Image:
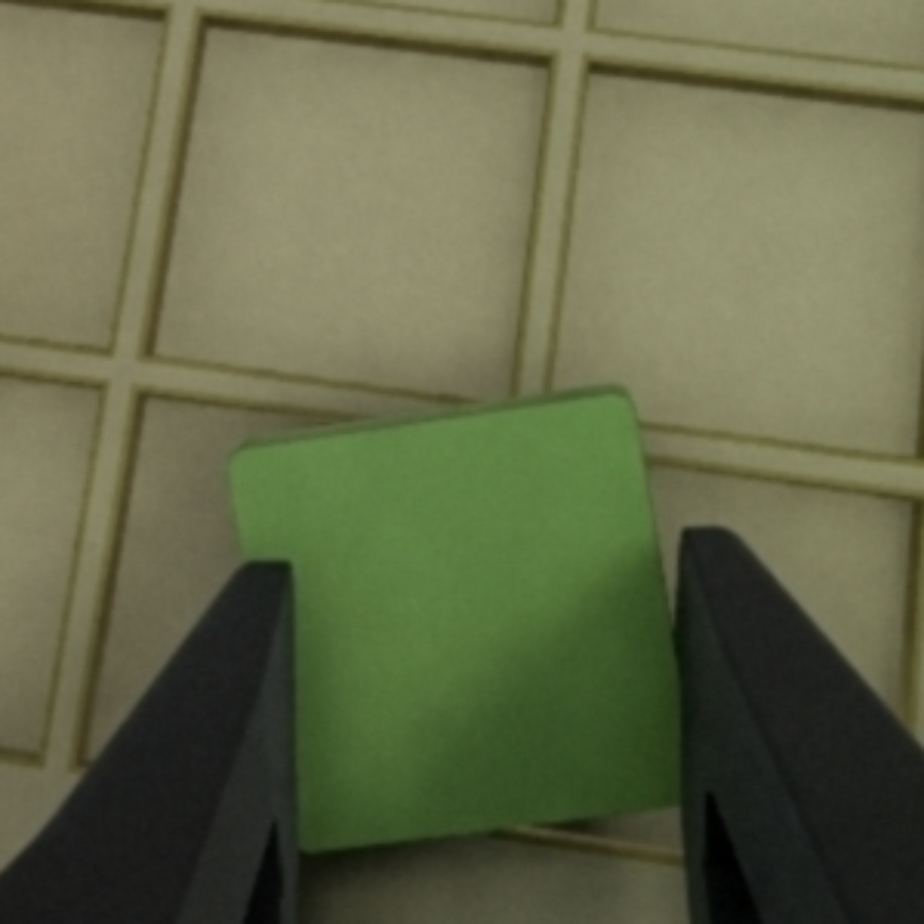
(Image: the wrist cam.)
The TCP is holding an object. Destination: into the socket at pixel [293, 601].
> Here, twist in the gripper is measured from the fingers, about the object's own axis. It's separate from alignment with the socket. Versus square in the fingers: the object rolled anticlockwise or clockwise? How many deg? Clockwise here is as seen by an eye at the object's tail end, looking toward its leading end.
9° anticlockwise
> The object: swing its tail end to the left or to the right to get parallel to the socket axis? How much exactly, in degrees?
3° right
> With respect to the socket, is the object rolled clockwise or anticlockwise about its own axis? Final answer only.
anticlockwise
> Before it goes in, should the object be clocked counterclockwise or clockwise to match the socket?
clockwise
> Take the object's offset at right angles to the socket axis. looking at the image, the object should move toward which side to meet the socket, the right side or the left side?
the left side
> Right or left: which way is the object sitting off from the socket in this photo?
right
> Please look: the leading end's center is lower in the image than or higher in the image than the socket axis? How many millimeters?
0.0 mm
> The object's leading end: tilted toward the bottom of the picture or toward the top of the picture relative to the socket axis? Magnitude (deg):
15° up
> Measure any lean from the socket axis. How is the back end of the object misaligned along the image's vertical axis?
Tilted down
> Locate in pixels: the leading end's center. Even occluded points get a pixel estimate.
x=463, y=607
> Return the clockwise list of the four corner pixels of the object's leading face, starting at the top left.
x=233, y=437, x=631, y=378, x=698, y=781, x=300, y=831
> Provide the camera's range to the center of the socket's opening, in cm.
13.7 cm
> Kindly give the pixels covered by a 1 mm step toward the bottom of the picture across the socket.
14.8
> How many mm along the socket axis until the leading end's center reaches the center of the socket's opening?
Unclear when looking along the axis: probably 11 to 26 mm. A look from the side would help.
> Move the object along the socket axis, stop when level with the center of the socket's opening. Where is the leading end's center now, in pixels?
x=465, y=602
